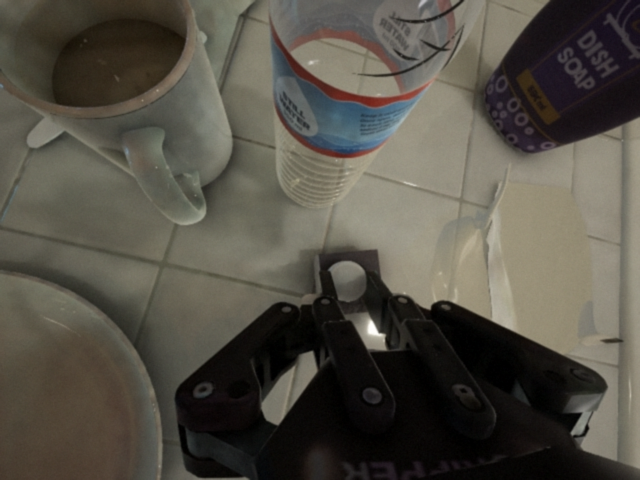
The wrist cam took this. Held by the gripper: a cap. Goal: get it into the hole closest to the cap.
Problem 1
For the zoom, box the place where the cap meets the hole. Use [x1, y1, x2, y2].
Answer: [290, 230, 400, 340]
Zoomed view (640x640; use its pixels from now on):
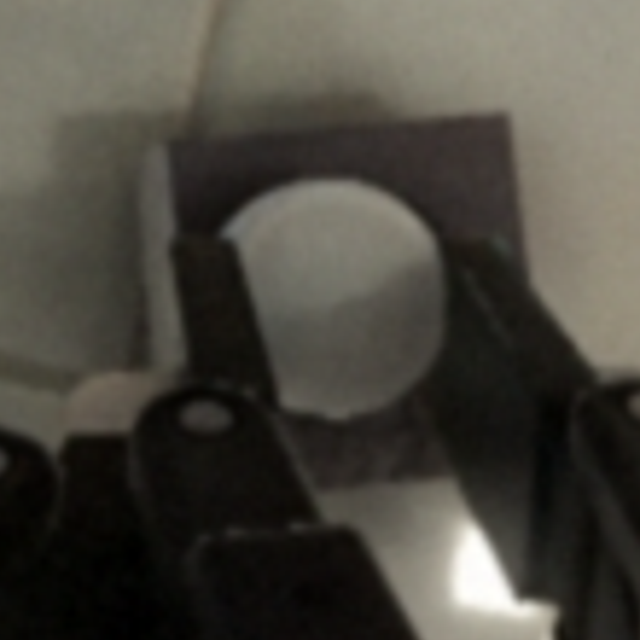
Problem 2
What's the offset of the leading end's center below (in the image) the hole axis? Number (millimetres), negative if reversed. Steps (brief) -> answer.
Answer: Leading end at (314, 295), hole at (351, 295)
Gap along the axis ≈ 2.5 mm
Pushed straight in, it lands at (309, 295)
Its miss has a component of 0.4 px down in the image
Scale that way ≈ 8.69 px/mm
Offset = 0.4 / 8.69 = 0.0 mm
Answer: 0.0
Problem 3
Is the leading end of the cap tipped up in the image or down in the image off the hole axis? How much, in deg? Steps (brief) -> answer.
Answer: Leading end at (314, 295)
10 mm back along its center line: (333, 296)
If it were straight, that would be at (336, 296)
The difference has a component of 0.6 px down in the image
At about 9.35 px/mm, that's 0.6 / 9.35 = 0.1 mm
Its rear end leans asin(0.1 / 10) = 1° that way, so its leading end points up in the image
Answer: up, 1 degree
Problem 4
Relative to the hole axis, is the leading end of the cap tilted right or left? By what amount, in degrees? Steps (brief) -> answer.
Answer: Leading end at (314, 295)
10 mm back along its center line: (333, 296)
If it were straight, that would be at (336, 296)
The difference has a component of 3.0 px left
At about 9.01 px/mm, that's 3.0 / 9.01 = 0.3 mm
Its rear end leans asin(0.3 / 10) = 2° that way, so its leading end points right
Answer: right, 2 degrees
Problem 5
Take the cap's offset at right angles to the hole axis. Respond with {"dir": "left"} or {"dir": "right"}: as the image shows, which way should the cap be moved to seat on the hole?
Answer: {"dir": "right"}
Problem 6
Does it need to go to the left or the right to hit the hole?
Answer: right
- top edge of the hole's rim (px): (349, 179)
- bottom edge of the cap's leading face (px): (316, 411)
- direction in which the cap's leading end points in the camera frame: [-0.11, 0.14, 0.98]
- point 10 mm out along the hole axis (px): (374, 295)
